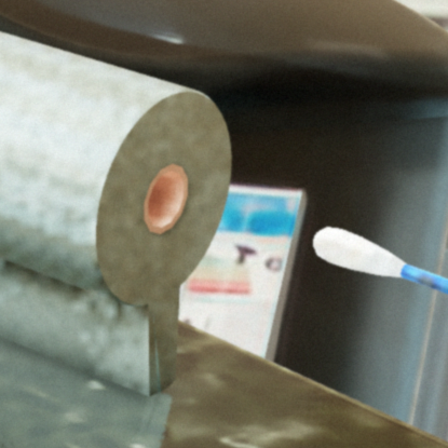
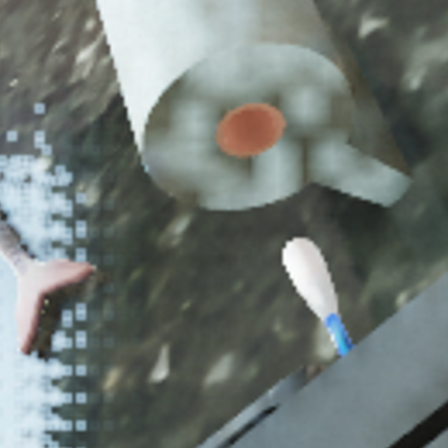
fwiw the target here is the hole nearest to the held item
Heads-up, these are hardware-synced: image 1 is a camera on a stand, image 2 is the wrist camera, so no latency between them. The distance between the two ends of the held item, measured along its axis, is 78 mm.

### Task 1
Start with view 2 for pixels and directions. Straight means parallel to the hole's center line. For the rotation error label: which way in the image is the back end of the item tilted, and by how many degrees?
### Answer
Right, 4.1°
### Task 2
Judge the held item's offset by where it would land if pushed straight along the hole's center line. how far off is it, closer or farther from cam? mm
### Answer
closer, 1.7 mm
